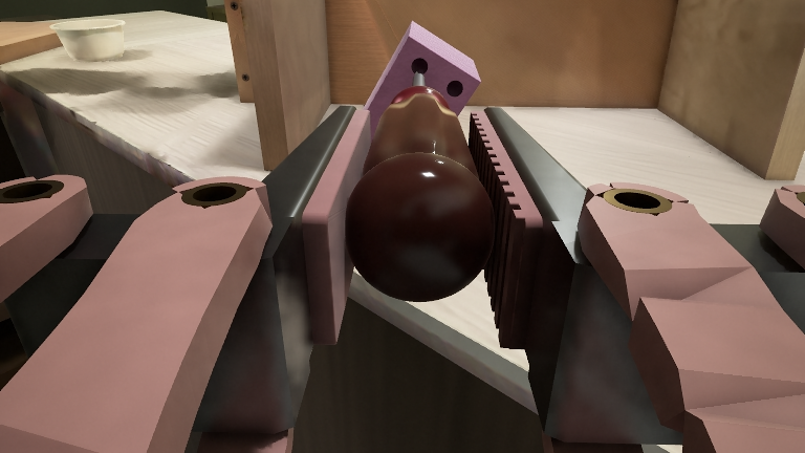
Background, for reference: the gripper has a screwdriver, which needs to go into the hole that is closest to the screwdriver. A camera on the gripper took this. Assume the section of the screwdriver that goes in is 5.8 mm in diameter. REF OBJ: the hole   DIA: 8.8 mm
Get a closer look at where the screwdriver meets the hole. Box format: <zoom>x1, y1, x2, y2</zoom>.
<zoom>330, 20, 440, 130</zoom>
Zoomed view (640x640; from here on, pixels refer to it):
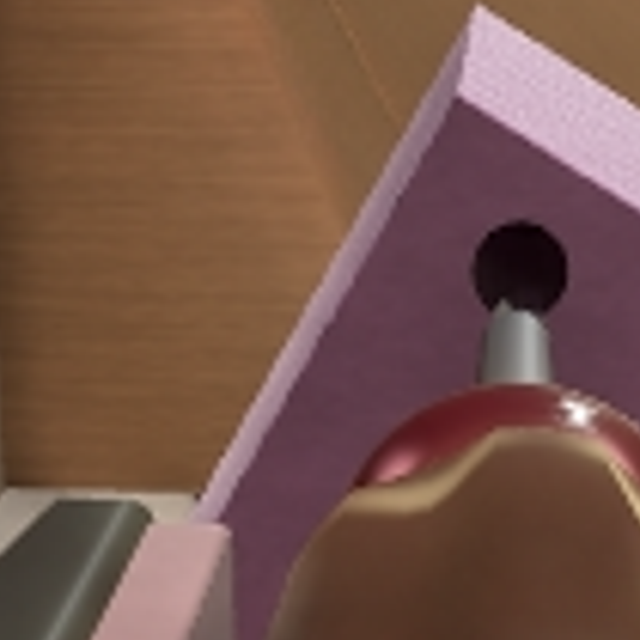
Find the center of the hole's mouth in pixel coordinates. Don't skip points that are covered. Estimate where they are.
[519, 272]
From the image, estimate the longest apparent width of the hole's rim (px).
100 px
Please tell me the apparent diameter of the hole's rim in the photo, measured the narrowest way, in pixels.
96 px
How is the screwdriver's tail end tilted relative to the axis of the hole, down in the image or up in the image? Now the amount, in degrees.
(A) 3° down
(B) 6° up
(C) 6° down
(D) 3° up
B
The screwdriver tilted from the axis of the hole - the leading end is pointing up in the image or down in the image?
Down
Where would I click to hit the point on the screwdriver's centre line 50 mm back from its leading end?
[515, 421]
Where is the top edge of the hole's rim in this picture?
[520, 221]
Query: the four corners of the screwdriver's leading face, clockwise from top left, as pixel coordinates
[500, 295], [551, 317], [529, 369], [479, 347]
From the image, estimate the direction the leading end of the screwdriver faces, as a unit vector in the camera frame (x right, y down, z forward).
[0.03, -0.41, 0.91]
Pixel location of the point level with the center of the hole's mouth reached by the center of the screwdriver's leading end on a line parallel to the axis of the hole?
[517, 293]
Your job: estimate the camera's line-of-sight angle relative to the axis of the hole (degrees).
12°
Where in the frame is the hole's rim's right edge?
[569, 272]
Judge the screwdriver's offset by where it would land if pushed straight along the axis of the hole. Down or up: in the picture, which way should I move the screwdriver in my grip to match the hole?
up
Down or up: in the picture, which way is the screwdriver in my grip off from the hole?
down
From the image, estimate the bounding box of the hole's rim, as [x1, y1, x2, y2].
[471, 221, 568, 321]
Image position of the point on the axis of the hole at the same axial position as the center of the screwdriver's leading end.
[517, 310]
